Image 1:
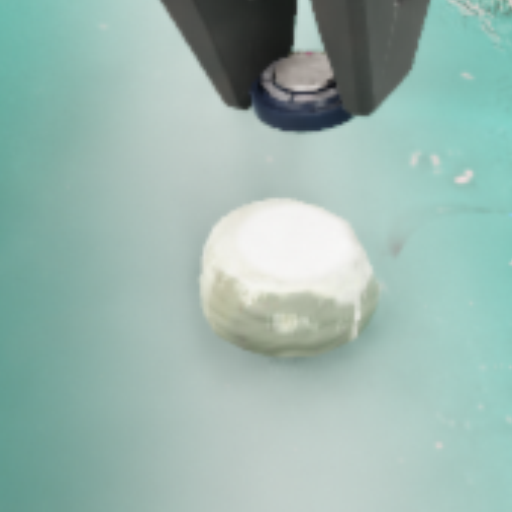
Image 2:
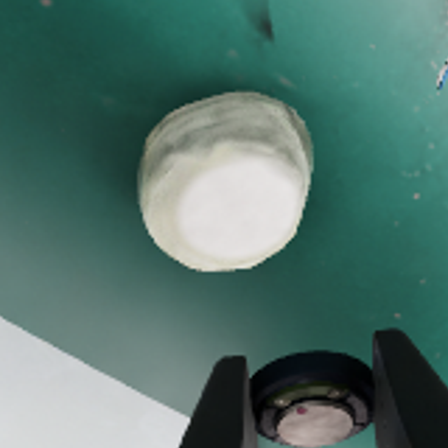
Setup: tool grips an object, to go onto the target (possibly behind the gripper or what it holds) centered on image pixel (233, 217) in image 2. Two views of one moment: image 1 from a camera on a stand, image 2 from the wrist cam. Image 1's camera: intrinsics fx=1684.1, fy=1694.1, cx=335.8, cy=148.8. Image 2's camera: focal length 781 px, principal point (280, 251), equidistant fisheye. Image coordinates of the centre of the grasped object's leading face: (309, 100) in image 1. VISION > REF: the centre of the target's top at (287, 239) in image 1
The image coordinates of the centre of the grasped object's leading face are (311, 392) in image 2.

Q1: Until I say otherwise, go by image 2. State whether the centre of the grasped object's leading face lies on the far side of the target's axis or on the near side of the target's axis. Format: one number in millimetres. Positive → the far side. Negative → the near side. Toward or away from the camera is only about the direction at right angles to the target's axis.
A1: 4.6
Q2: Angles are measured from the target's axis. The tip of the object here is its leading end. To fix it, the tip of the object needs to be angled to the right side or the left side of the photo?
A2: It needs to be angled to the left side.
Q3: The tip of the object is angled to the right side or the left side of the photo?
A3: It is angled to the right side.
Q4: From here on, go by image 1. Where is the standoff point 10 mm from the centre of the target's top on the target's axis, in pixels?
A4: (291, 187)
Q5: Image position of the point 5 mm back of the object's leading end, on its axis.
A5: (306, 68)
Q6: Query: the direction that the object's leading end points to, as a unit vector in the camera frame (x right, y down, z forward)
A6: [0.08, 0.82, 0.56]
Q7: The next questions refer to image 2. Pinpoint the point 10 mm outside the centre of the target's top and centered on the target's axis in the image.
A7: (246, 264)
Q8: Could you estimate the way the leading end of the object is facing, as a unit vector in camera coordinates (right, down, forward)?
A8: [-0.06, -0.70, 0.72]
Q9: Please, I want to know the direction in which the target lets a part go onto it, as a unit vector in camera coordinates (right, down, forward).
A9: [-0.22, -0.65, 0.73]
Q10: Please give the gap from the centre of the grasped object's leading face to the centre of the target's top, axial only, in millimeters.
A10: 29.4
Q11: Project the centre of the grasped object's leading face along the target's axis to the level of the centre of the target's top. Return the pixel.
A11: (262, 234)
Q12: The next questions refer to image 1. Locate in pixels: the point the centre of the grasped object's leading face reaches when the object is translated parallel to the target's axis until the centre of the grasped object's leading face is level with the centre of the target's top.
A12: (296, 264)
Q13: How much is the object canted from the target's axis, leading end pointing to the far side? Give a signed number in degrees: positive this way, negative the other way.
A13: -2.4
